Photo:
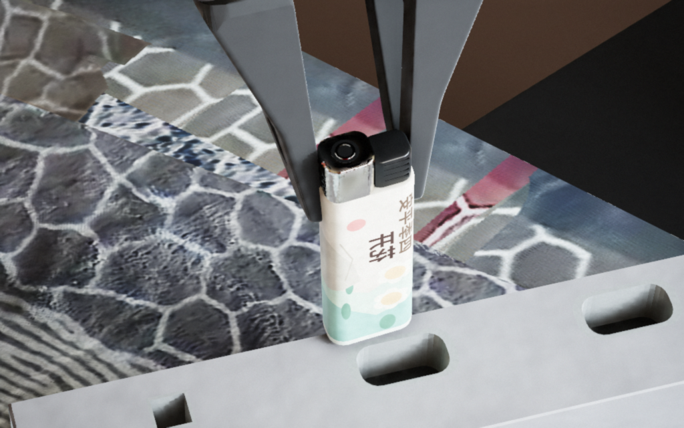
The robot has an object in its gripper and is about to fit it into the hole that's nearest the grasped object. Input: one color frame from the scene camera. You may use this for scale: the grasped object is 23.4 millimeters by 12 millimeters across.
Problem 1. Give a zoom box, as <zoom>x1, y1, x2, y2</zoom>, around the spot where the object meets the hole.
<zoom>160, 88, 500, 428</zoom>
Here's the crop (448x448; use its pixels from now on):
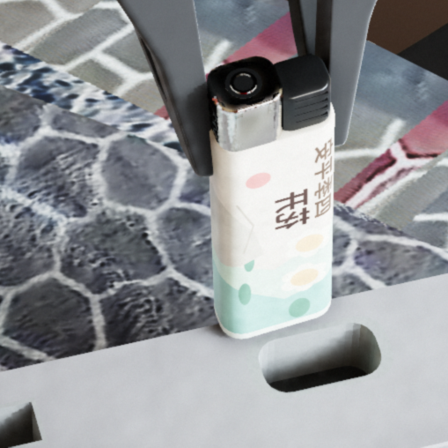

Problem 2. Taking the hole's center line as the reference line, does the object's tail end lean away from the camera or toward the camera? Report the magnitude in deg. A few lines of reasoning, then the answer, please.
If it were straight, the object would be seen about 34° from end-on
It's seen about 31° from end-on
Its tail end leans 34 - 31 = 3° toward the camera, so its leading end points away from the camera
Answer: toward, 3 deg

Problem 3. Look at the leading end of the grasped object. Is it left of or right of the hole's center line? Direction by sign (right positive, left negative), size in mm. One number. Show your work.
Leading end at (272, 305), hole at (320, 357)
Gap along the axis ≈ 1.9 mm
Pushed straight in, it lands at (272, 310)
Its miss has a component of 50.6 px left
Scale that way ≈ 4.96 px/mm
Offset = 50.6 / 4.96 = 10.2 mm
Answer: -10.2

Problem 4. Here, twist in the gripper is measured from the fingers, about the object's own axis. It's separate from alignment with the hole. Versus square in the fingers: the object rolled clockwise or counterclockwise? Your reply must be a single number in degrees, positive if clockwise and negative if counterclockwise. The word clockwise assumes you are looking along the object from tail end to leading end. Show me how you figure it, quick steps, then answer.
Across its leading end, its midline runs from (217, 321) to (327, 289)
Square in the fingers, that would run from (216, 319) to (328, 292)
So it's rolled about 3° counterclockwise
Answer: -3

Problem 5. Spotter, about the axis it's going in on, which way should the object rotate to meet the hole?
Clockwise

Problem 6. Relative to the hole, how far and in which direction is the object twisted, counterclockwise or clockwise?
It's twisted 3° counterclockwise.

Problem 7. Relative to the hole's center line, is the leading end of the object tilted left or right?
right

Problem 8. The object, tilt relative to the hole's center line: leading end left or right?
right

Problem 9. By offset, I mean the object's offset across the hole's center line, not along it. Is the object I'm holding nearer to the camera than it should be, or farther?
It's farther than it should be.

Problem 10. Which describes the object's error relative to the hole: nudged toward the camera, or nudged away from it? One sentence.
It's nudged away from the camera.

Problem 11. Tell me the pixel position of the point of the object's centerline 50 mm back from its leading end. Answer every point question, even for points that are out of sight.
(271, 168)

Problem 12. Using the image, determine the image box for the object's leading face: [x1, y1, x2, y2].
[214, 271, 331, 340]

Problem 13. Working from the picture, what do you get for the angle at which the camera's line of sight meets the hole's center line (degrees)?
33 deg

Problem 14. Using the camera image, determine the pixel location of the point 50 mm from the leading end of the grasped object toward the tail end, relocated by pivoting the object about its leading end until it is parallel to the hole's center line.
(281, 156)
